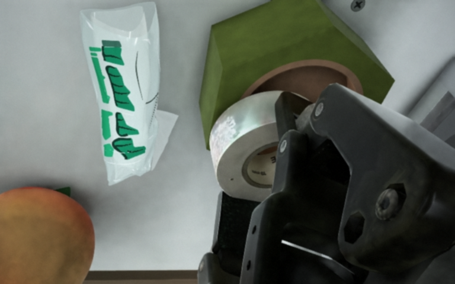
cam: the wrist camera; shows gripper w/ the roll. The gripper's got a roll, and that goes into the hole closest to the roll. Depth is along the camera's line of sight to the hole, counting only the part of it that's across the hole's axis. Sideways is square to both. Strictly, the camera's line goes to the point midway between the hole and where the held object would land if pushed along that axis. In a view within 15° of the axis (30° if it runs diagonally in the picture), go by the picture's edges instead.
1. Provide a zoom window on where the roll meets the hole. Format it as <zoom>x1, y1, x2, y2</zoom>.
<zoom>130, 0, 400, 270</zoom>
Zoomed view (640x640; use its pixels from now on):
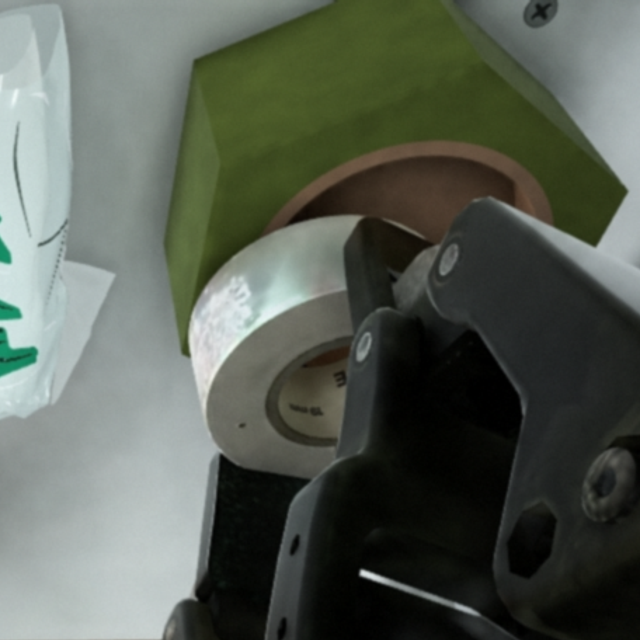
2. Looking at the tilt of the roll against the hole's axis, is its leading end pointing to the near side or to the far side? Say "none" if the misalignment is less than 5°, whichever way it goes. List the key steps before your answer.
Leading end at (320, 322)
10 mm back along its center line: (332, 356)
If it were straight, that would be at (331, 357)
The difference has a component of 0.0 px to the near side
At about 3.39 px/mm, that's 0.0 / 3.39 = 0.0 mm
Its tail end leans asin(0.0 / 10) = 0° that way
=> none
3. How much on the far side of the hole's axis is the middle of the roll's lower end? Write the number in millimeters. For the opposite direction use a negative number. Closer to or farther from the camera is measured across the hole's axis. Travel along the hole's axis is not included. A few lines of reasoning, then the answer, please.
Leading end at (320, 322), hole at (398, 277)
Gap along the axis ≈ 1.1 mm
Pushed straight in, it lands at (319, 318)
Its miss has a component of 10.5 px to the far side
Scale that way ≈ 3.46 px/mm
Offset = 10.5 / 3.46 = 3.0 mm
=> +3.0
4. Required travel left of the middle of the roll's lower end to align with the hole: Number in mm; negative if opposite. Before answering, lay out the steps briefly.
Leading end at (320, 322), hole at (398, 277)
Gap along the axis ≈ 1.1 mm
Pushed straight in, it lands at (319, 318)
Its miss has a component of 88.6 px left
Scale that way ≈ 5.0 px/mm
Offset = 88.6 / 5.0 = 17.7 mm
=> -17.7
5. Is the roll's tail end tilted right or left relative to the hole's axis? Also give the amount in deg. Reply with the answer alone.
1° right
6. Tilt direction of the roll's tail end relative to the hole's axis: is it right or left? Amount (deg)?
1° right
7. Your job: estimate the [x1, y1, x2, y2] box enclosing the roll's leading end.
[188, 213, 449, 411]
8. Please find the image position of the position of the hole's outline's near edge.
(363, 169)
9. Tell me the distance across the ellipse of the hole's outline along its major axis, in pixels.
293
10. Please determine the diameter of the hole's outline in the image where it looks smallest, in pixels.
203
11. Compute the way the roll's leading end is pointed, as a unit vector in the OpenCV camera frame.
[-0.17, -0.69, 0.70]
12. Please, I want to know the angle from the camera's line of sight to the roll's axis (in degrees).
46
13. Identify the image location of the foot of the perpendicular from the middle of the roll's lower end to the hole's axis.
(400, 281)
